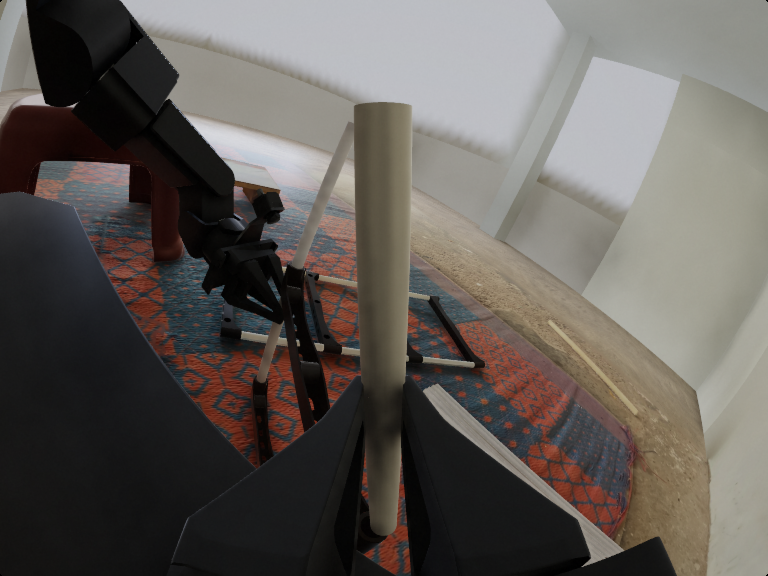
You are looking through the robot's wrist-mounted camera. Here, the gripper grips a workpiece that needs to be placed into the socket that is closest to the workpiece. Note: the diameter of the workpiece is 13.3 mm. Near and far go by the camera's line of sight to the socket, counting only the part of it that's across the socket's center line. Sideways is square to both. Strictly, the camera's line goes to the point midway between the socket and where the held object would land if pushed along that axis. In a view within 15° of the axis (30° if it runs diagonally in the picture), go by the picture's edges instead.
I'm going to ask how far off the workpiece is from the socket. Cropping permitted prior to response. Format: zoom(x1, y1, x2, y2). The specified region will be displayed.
zoom(340, 450, 460, 570)
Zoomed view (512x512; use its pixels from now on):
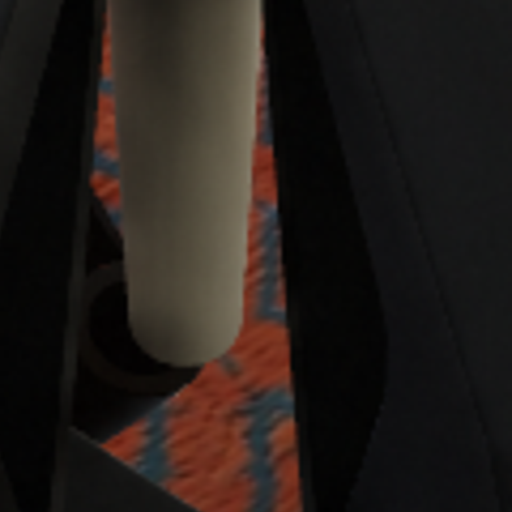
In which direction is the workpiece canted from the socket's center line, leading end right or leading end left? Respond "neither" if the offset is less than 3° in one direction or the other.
Right
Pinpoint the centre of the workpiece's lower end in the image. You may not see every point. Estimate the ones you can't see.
(185, 319)
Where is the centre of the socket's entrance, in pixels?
(139, 328)
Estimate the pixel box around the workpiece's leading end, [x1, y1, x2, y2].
[129, 273, 241, 366]
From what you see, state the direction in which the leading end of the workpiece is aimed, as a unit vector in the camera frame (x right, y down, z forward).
[0.00, 0.92, 0.40]
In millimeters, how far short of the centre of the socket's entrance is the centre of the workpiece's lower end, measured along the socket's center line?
6.4 mm
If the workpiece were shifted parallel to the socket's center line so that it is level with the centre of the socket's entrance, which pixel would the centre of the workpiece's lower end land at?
(164, 337)
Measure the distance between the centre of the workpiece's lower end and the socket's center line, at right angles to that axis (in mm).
3.4 mm
